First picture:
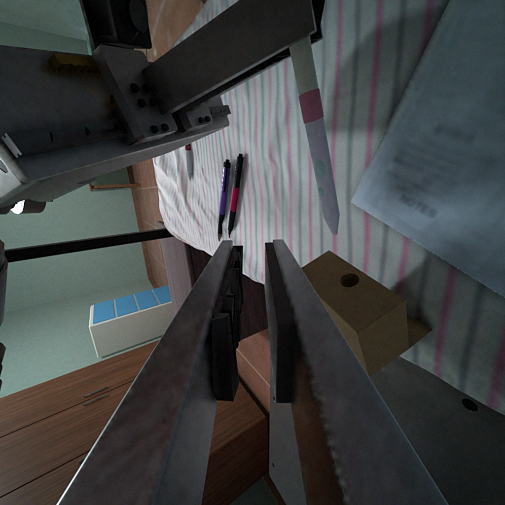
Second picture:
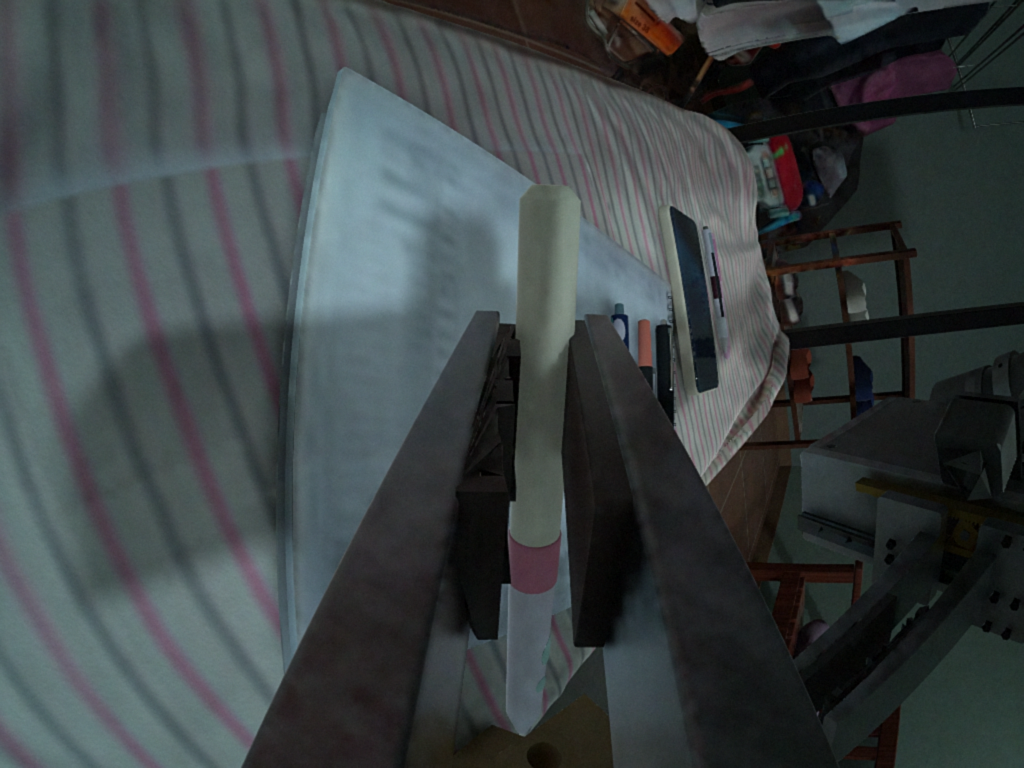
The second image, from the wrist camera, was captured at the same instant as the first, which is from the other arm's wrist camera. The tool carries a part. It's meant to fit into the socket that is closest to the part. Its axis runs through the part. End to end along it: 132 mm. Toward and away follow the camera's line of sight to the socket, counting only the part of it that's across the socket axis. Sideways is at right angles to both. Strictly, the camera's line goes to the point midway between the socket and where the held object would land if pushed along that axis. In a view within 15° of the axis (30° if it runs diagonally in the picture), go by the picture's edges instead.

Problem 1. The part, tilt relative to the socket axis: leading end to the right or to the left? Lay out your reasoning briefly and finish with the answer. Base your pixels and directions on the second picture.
Leading end at [521, 729]
50 mm back along its center line: [529, 617]
If it were straight, that would be at [568, 625]
The difference has a component of 37.7 px to the left
At about 4.8 px/mm, that's 37.7 / 4.8 = 7.9 mm
Its back end leans asin(7.9 / 50) = 9° that way, so its leading end points to the right
So: right
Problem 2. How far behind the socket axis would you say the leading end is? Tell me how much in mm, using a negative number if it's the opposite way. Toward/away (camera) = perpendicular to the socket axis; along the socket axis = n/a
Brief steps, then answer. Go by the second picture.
The second picture: leading end at [521, 729], socket at [544, 757]
The first picture: leading end at [334, 234], socket at [349, 280]
Let g be the gap along the axis, d the offset away from the second picture's camera, and s the offset to the right in the second picture
s ≈ -9.9 mm
In the second picture it looks 4.0 mm out along the axis: 0.45 g + 0.89 d + 0.05 s = 4.0
In the first picture it looks 28.1 mm out along the axis: 0.69 g - 0.42 d - 0.59 s = 28.1
Solving: g = 27.0 mm, d = -8.6 mm
So: -8.6
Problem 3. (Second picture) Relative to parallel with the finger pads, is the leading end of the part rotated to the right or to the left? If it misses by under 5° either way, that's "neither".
neither
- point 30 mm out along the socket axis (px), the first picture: [339, 242]
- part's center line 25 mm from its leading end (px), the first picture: [327, 194]
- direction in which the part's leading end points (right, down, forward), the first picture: [0.32, 0.84, 0.44]
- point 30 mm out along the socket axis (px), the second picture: [568, 716]
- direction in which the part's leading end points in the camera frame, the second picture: [-0.02, 0.92, 0.40]
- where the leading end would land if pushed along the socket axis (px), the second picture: [505, 764]
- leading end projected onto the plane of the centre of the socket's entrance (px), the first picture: [343, 266]
